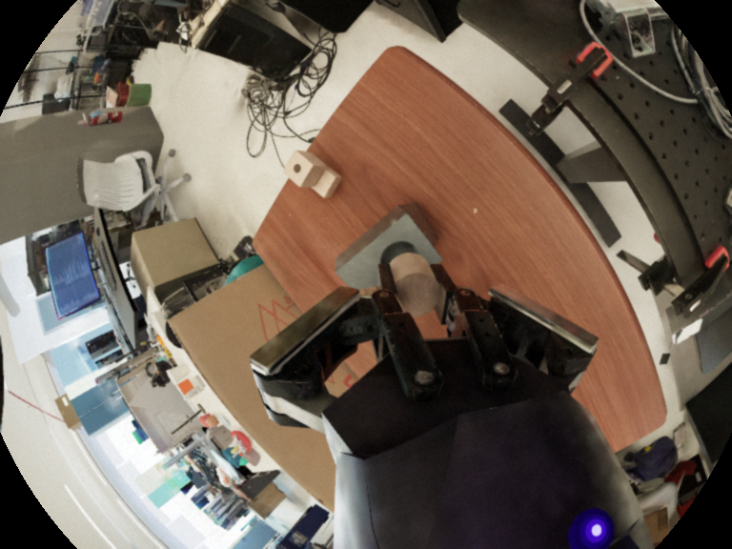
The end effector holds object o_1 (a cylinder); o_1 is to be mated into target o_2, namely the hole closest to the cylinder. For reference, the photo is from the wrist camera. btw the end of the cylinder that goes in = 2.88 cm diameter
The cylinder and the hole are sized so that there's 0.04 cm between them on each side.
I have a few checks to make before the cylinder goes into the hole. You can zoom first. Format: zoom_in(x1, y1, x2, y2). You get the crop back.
zoom_in(380, 220, 480, 320)
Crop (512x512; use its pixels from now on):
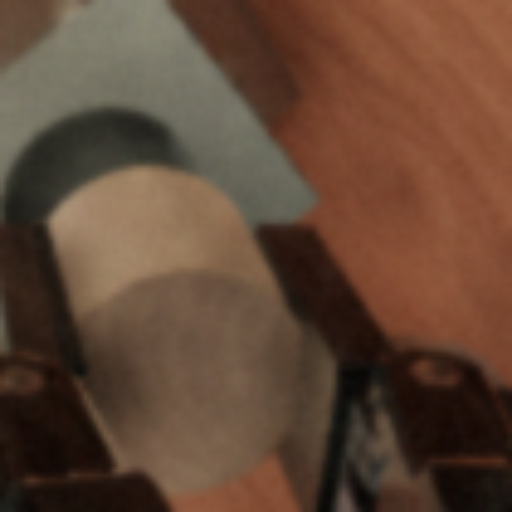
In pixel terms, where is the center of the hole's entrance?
(103, 206)
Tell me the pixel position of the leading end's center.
(143, 270)
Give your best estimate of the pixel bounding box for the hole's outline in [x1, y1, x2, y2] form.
[1, 108, 203, 301]
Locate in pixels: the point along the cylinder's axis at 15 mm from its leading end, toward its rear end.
(162, 324)
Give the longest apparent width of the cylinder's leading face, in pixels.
224 px
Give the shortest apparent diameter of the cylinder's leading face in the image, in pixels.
199 px
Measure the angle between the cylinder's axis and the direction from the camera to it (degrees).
26.4°
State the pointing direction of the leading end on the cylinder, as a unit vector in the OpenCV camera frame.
[-0.02, -0.42, 0.91]
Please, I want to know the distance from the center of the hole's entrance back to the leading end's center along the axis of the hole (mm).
23.7 mm
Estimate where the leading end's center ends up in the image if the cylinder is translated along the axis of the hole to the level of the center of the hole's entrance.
(105, 208)
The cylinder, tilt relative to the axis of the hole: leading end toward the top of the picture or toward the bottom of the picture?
Up
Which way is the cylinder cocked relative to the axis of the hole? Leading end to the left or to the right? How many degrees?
Right, 4.1°
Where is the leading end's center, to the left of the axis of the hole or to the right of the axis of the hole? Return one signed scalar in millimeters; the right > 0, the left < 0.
+0.2
